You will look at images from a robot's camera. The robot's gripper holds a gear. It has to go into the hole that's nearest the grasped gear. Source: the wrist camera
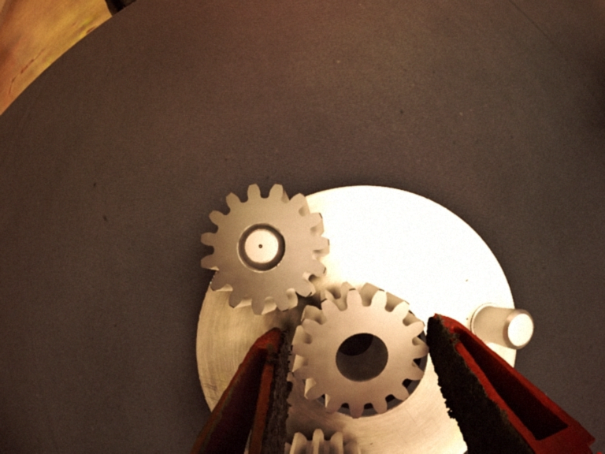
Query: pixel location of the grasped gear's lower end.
(353, 336)

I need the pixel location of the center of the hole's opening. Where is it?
(364, 358)

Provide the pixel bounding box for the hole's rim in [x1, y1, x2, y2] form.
[300, 294, 426, 416]

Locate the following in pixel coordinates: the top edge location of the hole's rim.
(365, 293)

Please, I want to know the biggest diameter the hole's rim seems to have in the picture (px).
129 px

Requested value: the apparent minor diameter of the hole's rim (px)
120 px

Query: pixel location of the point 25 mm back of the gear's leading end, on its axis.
(362, 357)

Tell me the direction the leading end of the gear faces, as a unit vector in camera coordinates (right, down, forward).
[0.05, 0.09, 0.99]

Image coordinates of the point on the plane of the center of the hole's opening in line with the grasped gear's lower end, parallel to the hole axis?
(352, 335)

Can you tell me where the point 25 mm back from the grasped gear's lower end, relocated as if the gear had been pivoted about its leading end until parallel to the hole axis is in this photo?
(359, 350)

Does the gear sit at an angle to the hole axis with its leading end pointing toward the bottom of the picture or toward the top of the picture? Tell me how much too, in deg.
Up, 5.4°

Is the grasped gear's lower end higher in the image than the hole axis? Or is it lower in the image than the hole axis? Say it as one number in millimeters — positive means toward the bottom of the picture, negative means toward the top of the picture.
-9

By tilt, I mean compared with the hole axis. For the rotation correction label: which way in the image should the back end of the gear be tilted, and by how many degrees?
Left, 2.2°

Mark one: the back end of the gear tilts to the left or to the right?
right

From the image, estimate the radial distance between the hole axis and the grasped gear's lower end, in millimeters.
11 mm
